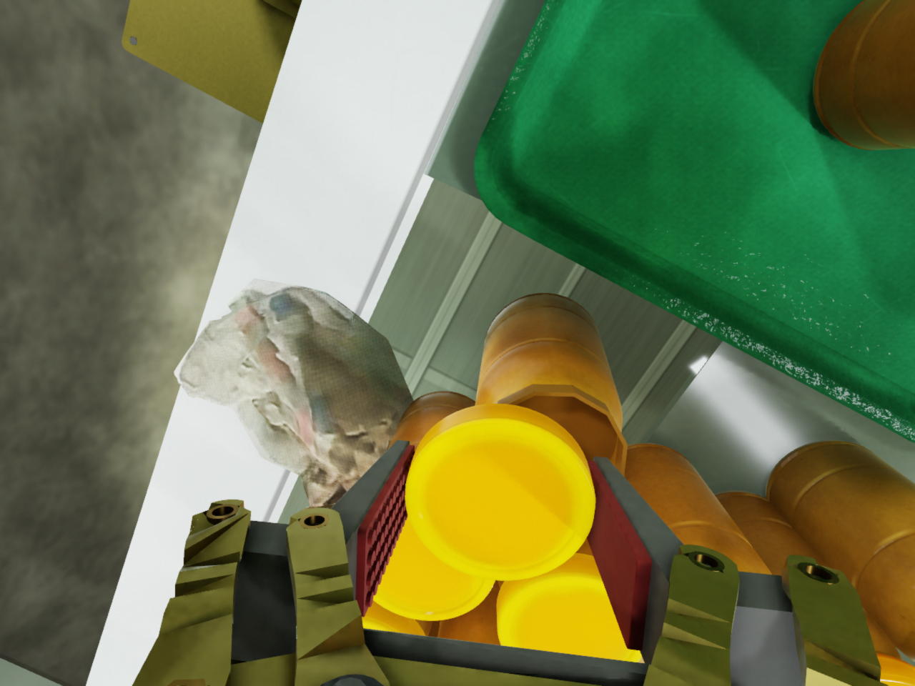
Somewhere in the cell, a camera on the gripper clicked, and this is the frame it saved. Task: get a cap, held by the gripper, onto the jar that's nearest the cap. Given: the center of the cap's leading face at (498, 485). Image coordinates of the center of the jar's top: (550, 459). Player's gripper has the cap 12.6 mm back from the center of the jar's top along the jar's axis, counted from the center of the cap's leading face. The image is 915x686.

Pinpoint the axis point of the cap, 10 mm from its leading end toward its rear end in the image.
(497, 505)
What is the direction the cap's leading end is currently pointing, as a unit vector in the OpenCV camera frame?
[0.11, -0.30, 0.95]
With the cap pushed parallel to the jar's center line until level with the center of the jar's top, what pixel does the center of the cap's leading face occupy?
(498, 463)
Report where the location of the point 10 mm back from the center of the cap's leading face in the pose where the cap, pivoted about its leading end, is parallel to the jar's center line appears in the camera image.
(498, 505)
